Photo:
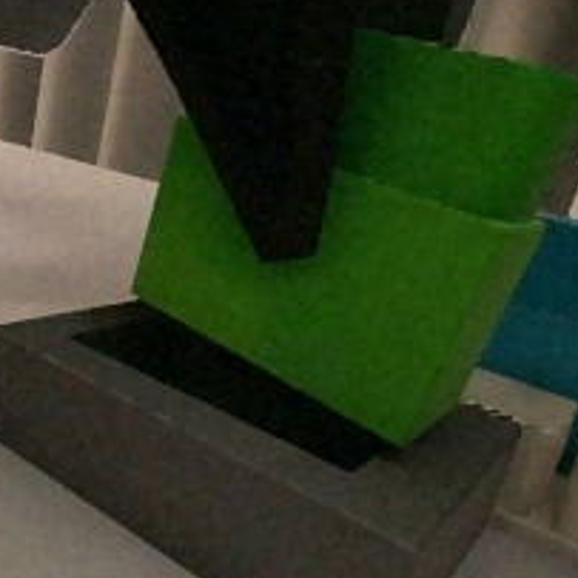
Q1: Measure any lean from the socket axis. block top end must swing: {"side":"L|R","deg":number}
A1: {"side":"L","deg":6}
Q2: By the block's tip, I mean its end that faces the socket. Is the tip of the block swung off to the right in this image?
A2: No.
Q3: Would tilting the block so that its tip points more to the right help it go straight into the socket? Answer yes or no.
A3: yes
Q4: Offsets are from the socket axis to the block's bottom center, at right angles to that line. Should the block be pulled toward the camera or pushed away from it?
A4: pulled
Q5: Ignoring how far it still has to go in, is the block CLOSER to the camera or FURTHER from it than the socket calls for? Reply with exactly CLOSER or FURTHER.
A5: FURTHER
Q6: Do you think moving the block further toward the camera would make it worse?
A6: No
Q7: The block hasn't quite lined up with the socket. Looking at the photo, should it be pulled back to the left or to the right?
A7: It should be pulled back to the left.
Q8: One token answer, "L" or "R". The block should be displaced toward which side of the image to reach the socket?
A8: L
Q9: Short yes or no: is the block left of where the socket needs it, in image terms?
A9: No
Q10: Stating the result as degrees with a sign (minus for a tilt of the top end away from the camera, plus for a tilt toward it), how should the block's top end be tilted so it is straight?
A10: -3°
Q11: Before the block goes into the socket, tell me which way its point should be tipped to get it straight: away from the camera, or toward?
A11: Toward
